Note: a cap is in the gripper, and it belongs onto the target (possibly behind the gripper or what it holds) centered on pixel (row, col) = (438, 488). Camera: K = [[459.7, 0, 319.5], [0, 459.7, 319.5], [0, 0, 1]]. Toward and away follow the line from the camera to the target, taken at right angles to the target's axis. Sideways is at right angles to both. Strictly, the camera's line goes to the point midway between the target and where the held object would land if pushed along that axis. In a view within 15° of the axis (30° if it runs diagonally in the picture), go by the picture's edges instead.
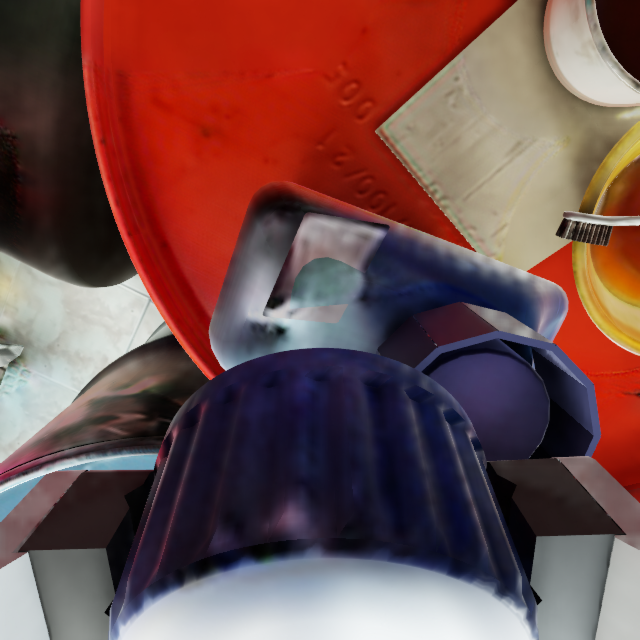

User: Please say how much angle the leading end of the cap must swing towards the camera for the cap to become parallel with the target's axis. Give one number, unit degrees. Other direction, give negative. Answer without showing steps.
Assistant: -14

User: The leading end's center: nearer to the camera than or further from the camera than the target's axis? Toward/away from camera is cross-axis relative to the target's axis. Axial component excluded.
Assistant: nearer

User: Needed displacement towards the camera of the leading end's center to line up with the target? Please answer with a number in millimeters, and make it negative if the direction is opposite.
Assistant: -13.6

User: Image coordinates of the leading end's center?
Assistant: (320, 479)

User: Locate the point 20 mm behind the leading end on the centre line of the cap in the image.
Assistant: (323, 616)

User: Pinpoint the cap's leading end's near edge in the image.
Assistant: (253, 358)

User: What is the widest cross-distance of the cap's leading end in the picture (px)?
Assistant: 318 px

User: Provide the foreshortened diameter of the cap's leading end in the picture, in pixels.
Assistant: 225 px

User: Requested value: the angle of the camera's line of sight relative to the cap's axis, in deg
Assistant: 49°

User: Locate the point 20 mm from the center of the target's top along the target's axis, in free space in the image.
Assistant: (537, 506)

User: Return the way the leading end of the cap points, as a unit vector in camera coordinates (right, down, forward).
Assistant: [-0.01, -0.50, 0.87]

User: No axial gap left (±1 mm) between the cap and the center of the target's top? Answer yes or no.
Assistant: no

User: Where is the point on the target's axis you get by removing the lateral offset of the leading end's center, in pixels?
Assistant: (526, 492)

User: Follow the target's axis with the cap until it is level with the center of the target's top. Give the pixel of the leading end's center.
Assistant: (320, 427)
